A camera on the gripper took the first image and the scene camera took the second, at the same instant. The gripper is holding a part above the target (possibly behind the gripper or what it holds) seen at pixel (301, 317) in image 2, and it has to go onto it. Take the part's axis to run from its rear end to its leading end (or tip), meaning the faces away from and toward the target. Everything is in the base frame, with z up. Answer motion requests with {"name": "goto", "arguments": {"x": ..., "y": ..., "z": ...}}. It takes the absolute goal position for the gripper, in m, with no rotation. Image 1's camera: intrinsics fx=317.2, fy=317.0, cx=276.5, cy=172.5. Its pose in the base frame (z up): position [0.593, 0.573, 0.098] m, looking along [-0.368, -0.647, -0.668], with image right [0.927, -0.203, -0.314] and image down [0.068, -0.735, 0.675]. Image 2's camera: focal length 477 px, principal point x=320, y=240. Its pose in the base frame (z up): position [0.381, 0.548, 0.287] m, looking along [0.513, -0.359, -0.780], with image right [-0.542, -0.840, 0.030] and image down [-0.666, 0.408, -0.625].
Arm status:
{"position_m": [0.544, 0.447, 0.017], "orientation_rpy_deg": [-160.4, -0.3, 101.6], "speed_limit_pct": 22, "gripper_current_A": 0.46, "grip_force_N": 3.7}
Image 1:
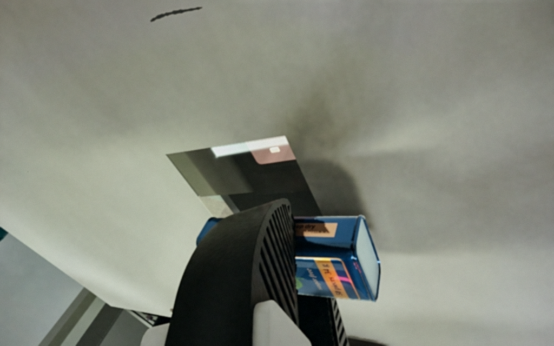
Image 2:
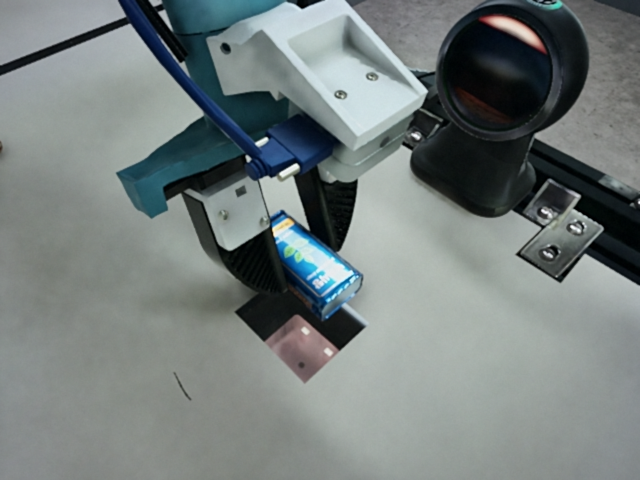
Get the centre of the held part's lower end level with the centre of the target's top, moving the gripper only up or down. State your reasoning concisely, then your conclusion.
Now at [0.544, 0.447, 0.017]
Move by [0.000, 0.000, -0.013]
x: 0.544 + 0.000 = 0.544
y: 0.447 + 0.000 = 0.447
z: 0.017 - 0.013 = 0.004
Answer: {"name": "goto", "arguments": {"x": 0.544, "y": 0.447, "z": 0.004}}
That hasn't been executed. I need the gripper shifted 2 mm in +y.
{"name": "goto", "arguments": {"x": 0.544, "y": 0.449, "z": 0.017}}
